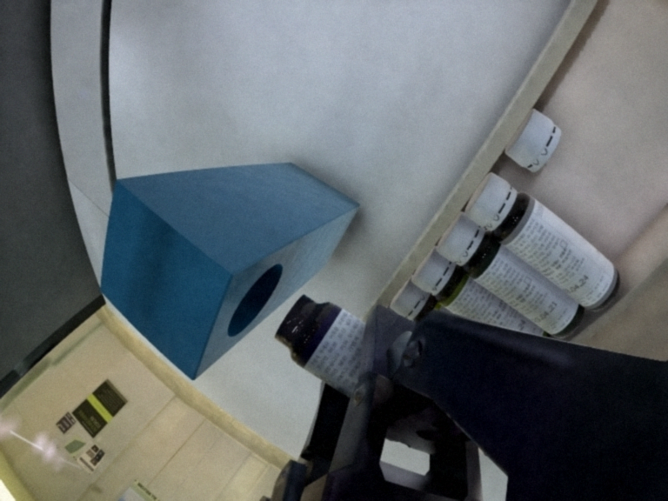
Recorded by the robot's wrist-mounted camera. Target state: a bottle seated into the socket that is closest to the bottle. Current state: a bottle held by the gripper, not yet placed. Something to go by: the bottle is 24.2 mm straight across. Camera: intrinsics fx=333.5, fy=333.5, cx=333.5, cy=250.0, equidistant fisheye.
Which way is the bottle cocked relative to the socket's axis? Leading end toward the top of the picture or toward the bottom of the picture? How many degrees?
1° down
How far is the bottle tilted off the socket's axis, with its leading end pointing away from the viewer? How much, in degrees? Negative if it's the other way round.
-1
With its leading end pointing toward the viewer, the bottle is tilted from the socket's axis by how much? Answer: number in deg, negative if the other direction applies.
1
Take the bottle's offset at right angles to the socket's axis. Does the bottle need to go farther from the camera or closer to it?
Closer to the camera, by 10.0 mm.
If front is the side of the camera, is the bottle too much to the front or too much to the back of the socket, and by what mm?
Too much to the back, 10.0 mm.
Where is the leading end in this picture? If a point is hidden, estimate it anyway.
(289, 316)
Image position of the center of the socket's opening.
(256, 301)
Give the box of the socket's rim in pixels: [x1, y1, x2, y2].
[227, 263, 282, 336]
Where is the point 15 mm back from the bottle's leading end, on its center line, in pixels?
(326, 341)
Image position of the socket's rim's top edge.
(282, 265)
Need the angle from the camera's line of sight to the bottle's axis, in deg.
83
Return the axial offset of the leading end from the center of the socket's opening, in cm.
1.02
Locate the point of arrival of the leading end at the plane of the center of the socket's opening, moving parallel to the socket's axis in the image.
(265, 299)
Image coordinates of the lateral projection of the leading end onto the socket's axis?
(282, 319)
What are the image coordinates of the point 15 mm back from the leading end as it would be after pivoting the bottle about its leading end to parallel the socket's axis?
(326, 341)
